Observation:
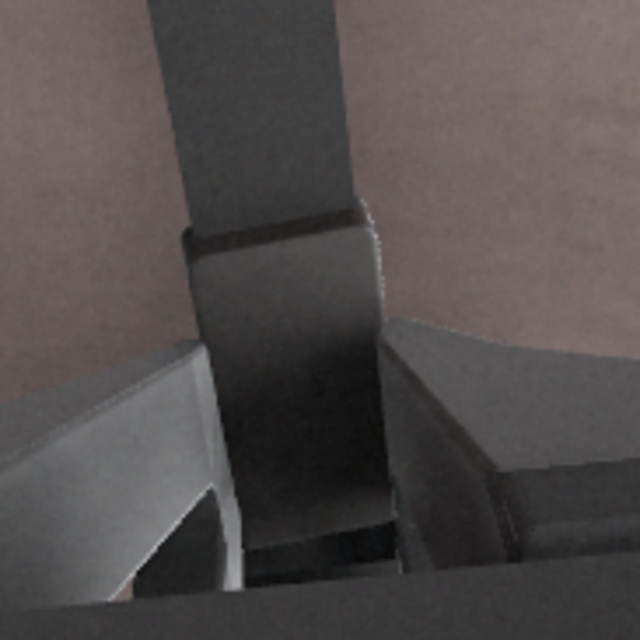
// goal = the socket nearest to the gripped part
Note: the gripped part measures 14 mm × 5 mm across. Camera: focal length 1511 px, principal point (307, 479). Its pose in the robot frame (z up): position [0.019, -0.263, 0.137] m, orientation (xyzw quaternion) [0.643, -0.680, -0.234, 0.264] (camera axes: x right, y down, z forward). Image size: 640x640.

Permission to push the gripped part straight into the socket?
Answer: Not yet. Twist the gripped part 7° clockwise, as seen from its back end. Then push it straight in.
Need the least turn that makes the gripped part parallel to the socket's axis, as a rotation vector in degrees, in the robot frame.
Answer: [0, 1, -1]
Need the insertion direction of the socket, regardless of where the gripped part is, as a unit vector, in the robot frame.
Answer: [-1.00, -0.06, 0.00]
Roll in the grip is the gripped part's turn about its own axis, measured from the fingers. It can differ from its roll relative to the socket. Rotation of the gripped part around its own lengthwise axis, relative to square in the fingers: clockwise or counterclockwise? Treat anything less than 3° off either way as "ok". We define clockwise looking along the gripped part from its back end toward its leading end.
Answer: Counterclockwise
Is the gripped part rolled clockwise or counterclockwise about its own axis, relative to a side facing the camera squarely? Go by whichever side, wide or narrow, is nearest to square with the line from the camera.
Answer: Counterclockwise
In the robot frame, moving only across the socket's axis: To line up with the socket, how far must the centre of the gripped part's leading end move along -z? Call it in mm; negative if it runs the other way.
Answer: 0.6
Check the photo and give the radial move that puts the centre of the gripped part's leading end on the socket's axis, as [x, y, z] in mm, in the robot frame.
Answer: [0.0, -0.2, -0.6]
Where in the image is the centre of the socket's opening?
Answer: (322, 525)
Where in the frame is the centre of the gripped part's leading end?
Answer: (319, 519)
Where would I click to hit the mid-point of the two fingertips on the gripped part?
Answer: (305, 403)
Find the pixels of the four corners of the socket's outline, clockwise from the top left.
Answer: (210, 497), (427, 472), (442, 554), (211, 580)
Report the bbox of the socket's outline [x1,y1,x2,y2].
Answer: [210, 472, 442, 580]
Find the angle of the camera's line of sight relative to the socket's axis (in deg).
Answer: 47°
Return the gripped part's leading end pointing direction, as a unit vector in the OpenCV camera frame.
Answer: [0.11, 0.73, 0.67]
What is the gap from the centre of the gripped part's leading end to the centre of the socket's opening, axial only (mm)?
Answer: 1.3 mm
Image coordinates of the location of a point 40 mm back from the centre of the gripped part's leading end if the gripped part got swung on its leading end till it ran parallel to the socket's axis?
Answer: (265, 92)
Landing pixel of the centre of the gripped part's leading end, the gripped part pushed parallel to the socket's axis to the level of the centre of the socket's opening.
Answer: (321, 529)
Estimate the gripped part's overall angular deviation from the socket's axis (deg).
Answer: 1°
